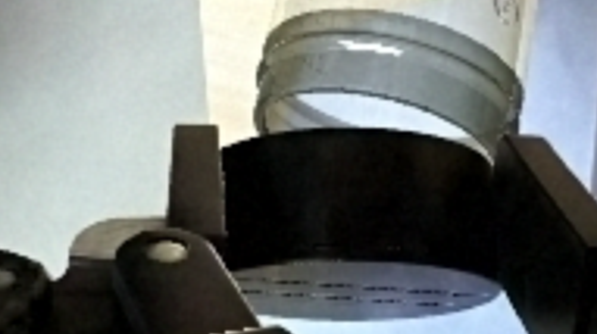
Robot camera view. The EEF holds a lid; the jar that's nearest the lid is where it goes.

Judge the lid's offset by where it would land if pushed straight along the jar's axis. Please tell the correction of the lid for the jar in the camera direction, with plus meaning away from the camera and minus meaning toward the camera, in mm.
+3.6 mm
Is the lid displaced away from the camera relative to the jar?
No
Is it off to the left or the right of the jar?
left
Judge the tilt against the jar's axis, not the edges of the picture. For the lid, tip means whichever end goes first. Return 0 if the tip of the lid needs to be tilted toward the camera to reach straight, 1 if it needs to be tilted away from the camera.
1
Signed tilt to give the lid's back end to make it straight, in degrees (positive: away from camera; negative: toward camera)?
-4°
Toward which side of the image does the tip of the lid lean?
Left
